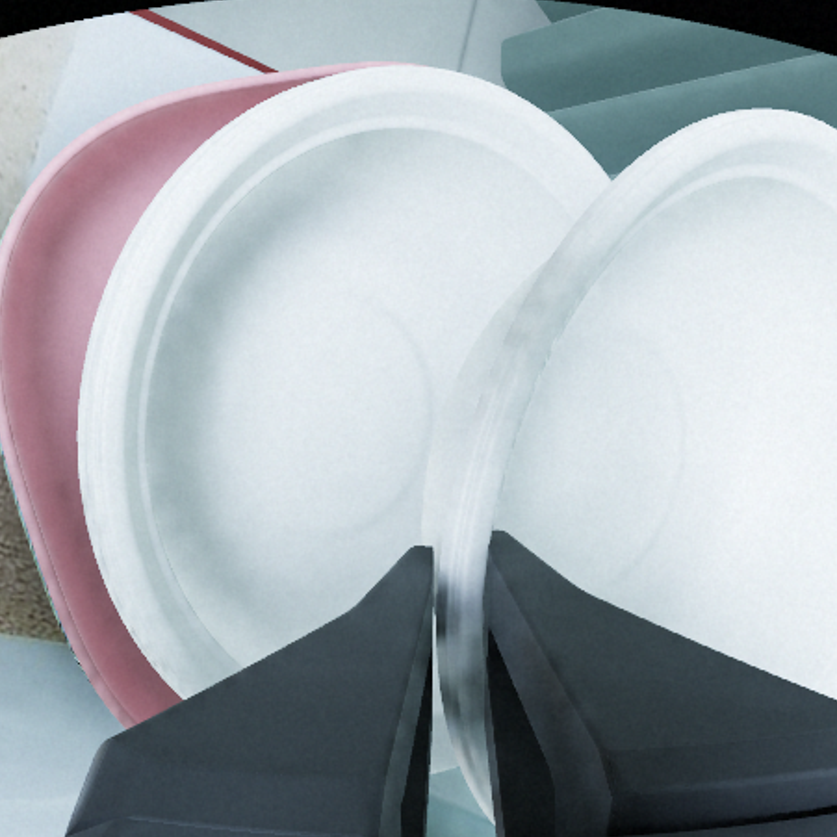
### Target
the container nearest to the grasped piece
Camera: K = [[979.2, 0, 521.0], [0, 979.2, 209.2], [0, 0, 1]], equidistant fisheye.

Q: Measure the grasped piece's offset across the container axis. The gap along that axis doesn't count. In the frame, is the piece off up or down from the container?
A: down
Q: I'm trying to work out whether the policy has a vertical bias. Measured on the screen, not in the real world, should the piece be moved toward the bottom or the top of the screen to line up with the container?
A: Top
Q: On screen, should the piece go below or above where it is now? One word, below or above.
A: above
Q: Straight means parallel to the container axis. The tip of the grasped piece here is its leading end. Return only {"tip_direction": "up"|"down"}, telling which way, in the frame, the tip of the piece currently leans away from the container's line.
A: {"tip_direction": "up"}
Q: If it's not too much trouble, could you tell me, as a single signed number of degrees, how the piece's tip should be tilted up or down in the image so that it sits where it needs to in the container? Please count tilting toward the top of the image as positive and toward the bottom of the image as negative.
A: -7°
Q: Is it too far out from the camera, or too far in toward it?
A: Too far out from the camera, 28.2 mm.
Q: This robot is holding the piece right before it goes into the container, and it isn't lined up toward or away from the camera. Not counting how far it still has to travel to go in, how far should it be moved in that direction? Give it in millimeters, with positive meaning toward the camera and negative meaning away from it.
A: +28.2 mm
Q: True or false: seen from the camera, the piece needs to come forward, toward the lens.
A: True
